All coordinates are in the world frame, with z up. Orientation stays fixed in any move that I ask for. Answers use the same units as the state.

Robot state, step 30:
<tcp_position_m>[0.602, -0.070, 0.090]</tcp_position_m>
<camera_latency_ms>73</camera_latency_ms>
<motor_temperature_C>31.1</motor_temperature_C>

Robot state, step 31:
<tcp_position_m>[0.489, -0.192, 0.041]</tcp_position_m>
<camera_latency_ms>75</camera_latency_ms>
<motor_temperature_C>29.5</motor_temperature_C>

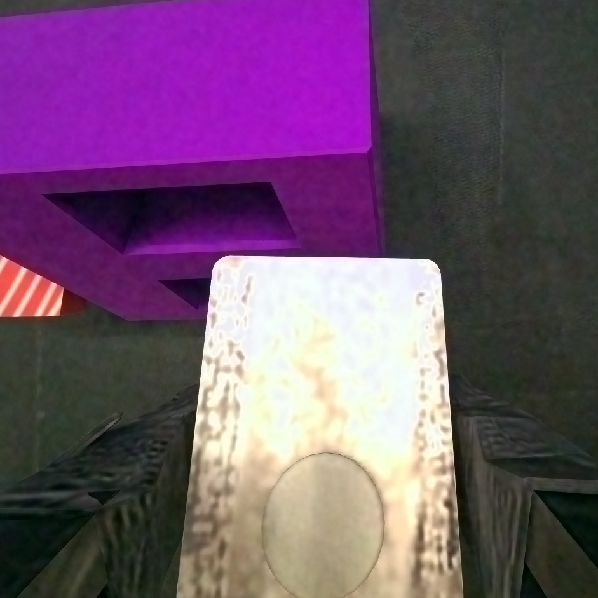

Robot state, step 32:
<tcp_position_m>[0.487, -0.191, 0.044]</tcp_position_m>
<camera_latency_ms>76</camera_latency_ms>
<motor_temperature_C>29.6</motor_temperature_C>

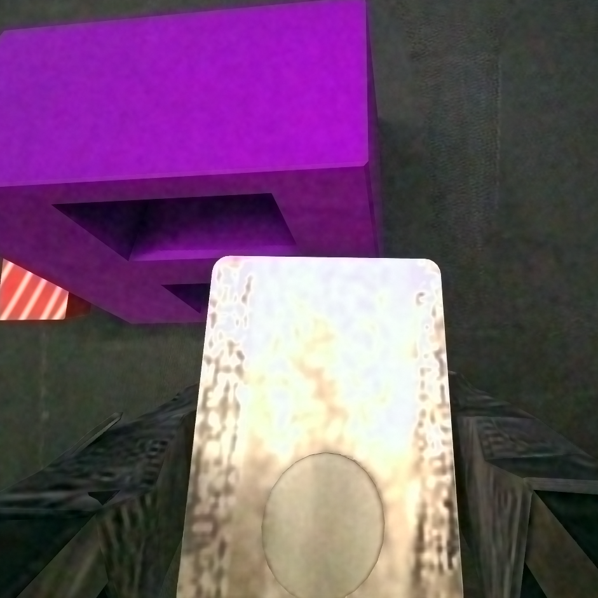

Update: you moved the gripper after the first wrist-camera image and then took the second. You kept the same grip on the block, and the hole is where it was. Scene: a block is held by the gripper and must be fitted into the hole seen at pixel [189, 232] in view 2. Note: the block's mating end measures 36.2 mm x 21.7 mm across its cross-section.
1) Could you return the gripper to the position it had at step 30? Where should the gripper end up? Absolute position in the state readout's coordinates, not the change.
[0.602, -0.070, 0.090]
